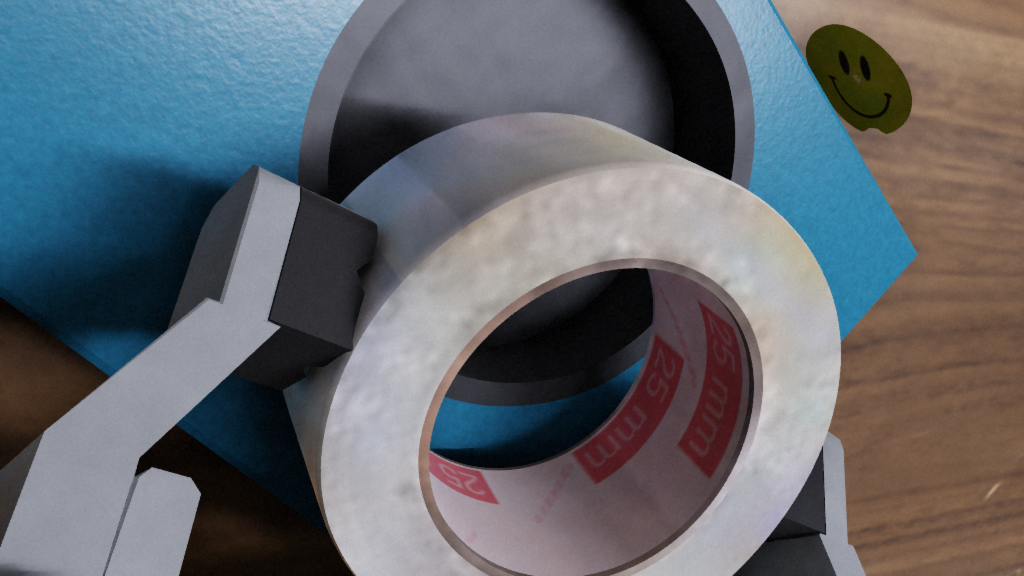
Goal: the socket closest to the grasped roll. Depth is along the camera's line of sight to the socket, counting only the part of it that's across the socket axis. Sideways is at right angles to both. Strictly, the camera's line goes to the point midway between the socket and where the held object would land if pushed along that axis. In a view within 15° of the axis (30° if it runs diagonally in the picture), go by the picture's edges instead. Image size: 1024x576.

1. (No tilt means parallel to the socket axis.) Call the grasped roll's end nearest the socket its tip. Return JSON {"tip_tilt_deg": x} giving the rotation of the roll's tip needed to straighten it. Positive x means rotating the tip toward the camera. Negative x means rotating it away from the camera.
{"tip_tilt_deg": 2.7}
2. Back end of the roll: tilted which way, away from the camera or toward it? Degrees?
Toward the camera, 2.7°
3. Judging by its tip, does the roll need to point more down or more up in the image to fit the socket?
down
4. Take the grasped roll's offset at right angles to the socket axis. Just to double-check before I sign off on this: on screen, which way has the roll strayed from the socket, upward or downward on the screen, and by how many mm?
Downward, 23.6 mm
